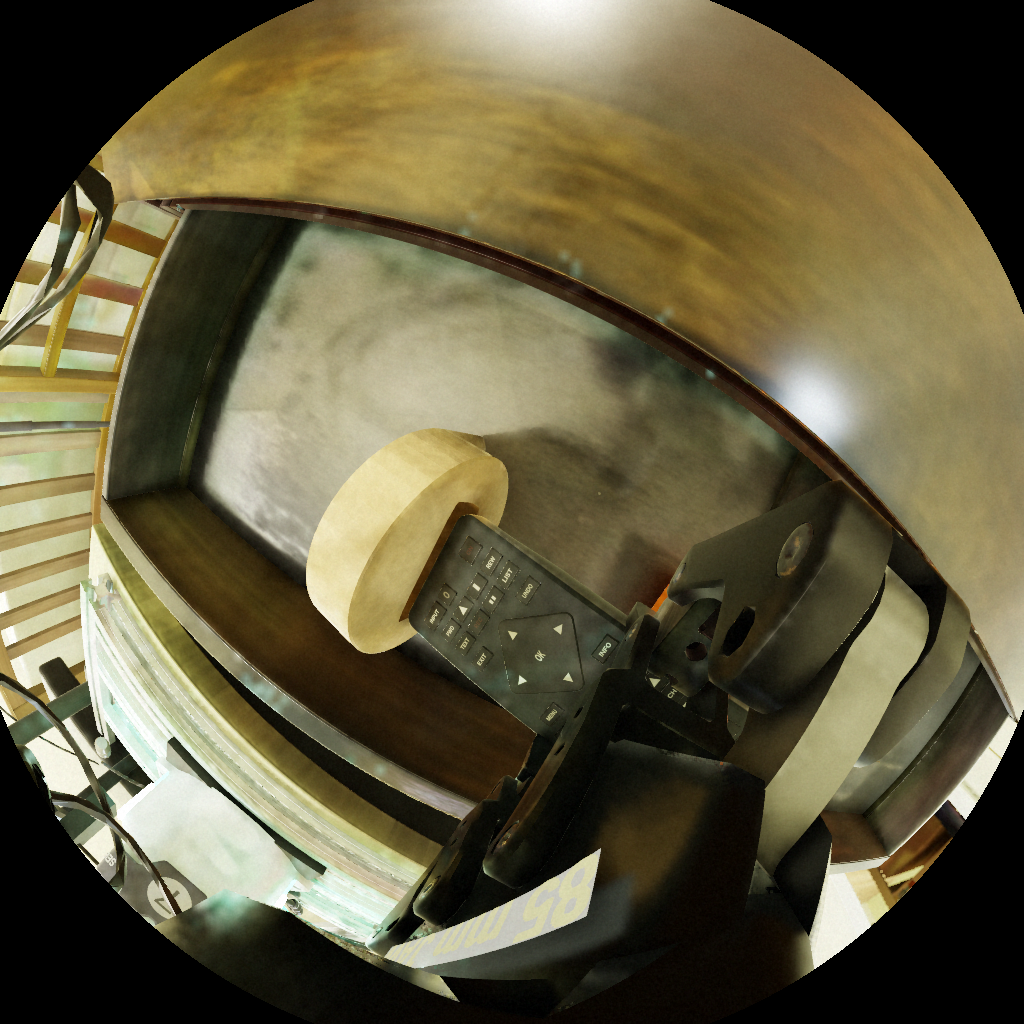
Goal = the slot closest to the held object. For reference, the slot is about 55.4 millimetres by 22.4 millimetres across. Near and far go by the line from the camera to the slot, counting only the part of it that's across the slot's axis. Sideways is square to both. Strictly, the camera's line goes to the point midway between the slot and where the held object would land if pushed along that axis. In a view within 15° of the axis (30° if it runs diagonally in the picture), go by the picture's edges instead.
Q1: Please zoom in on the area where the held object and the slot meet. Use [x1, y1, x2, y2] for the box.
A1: [250, 410, 560, 720]
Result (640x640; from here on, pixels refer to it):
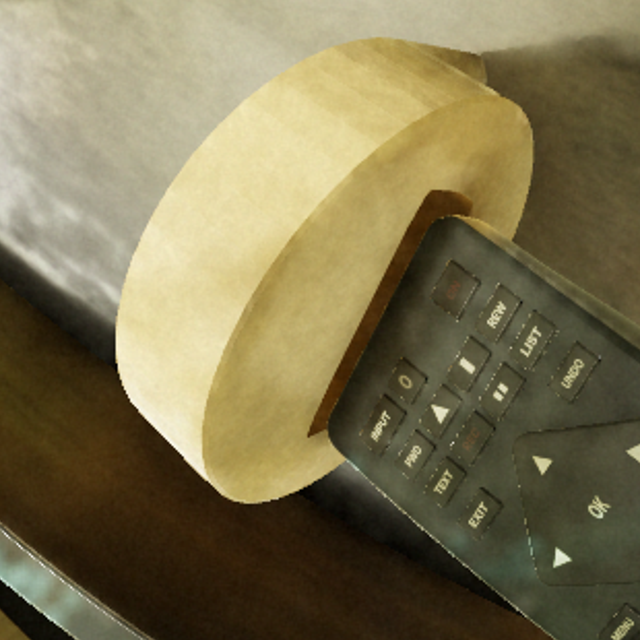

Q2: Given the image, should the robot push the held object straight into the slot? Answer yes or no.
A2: No. Swing the held object's rear end 3° toward the top of the picture and 5° to the far side, pivoting on its leading end. Move the held object 2.6 mm to the near side. Then push it straight in.

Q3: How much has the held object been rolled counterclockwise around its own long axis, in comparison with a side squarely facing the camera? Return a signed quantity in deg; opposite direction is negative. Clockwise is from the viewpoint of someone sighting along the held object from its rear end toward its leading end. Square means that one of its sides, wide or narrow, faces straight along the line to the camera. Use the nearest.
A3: 25
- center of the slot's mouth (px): (390, 315)
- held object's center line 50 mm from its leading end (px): (605, 486)
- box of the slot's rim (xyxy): [308, 190, 468, 437]
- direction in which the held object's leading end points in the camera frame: [-0.77, -0.53, 0.37]
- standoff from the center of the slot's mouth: 1.2 mm
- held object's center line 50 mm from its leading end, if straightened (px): (615, 475)
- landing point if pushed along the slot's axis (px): (395, 318)
